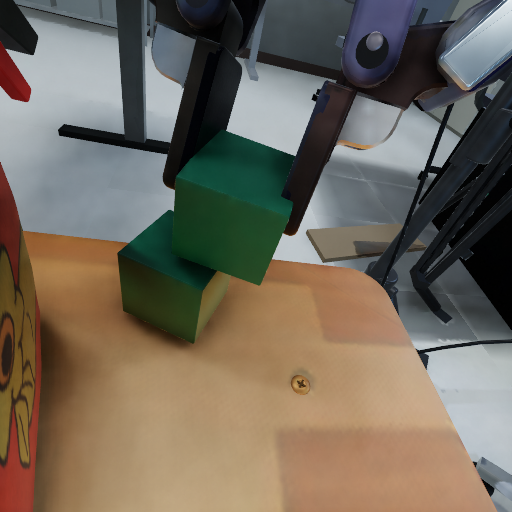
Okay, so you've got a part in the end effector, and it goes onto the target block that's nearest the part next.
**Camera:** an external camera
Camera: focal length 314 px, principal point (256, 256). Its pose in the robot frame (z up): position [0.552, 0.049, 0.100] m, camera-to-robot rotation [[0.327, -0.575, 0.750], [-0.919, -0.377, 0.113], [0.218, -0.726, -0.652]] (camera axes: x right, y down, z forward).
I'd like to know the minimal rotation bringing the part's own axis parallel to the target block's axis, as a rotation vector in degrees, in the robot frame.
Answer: [-3, 6, 0]
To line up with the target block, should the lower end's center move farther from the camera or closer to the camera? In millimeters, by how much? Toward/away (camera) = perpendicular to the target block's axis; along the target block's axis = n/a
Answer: Closer, 2.6 mm
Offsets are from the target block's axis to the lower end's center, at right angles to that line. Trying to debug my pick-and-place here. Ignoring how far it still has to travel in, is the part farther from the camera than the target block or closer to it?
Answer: Farther
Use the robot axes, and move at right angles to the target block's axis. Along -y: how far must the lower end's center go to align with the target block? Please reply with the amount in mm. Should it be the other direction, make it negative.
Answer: -13.1
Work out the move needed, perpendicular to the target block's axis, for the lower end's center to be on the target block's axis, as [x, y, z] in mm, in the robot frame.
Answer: [-7.6, 13.1, 0.0]
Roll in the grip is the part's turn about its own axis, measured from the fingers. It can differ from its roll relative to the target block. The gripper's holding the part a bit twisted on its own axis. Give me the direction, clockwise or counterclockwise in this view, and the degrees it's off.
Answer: Counterclockwise, 6°
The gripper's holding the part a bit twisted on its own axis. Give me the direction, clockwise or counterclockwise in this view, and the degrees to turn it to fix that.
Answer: Clockwise, 6°
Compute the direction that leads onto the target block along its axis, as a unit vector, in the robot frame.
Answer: [0.00, 0.00, -1.00]
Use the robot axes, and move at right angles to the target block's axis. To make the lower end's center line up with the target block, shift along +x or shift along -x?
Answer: -x
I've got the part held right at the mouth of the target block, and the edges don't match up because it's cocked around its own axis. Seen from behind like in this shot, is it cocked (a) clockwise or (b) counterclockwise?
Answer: b
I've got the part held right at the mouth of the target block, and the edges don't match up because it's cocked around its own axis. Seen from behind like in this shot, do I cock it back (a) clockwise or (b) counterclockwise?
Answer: a
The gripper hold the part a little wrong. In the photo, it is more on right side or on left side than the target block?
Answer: Right side
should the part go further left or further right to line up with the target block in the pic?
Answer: further left
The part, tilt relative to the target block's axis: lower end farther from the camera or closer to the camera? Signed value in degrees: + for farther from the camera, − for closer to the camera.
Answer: 7
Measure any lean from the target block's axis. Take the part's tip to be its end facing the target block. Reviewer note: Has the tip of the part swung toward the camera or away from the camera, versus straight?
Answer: The tip has swung 7° away from the camera.
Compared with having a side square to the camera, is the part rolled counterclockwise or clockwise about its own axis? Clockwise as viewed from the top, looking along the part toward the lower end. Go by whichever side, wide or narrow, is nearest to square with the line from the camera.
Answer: Clockwise
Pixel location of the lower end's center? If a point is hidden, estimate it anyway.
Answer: (229, 239)
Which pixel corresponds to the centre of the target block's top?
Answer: (183, 244)
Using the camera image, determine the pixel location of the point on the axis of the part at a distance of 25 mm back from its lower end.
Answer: (245, 179)
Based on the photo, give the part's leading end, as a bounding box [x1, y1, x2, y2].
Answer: [170, 200, 279, 287]
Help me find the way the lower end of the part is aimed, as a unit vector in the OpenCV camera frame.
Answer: [-0.23, 0.64, 0.73]
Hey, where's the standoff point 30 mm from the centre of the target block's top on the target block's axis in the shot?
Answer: (191, 161)
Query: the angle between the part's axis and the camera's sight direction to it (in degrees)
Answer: 44°
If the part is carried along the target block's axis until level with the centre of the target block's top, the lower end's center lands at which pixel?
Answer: (228, 246)
